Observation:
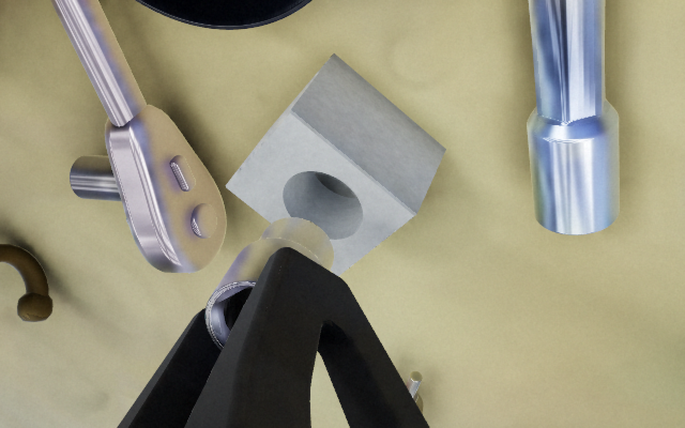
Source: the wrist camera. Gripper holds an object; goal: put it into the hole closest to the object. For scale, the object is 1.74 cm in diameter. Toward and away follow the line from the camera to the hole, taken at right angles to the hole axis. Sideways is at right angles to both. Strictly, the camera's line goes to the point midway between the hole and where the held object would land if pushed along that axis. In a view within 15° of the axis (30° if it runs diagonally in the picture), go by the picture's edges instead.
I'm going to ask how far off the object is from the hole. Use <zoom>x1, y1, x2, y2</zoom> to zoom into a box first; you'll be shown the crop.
<zoom>240, 140, 480, 380</zoom>
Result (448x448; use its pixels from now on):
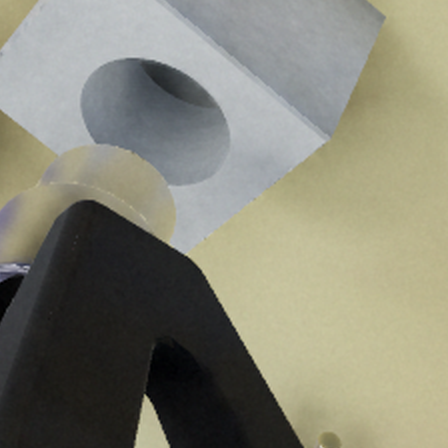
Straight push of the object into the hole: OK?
No. Swing the object's tail end 15° away from the camera, pivoting on its leading end. Move the object 5.8 mm away from the camera. Then push it straight in.
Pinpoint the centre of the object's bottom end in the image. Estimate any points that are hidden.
(107, 206)
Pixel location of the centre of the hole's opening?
(154, 123)
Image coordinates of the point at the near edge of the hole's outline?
(184, 73)
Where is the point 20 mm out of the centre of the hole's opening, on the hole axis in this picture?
(83, 242)
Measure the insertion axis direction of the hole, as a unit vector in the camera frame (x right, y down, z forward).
[0.35, -0.62, 0.71]
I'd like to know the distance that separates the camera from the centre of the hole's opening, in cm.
16.1 cm
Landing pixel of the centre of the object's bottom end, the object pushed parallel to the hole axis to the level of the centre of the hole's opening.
(175, 92)
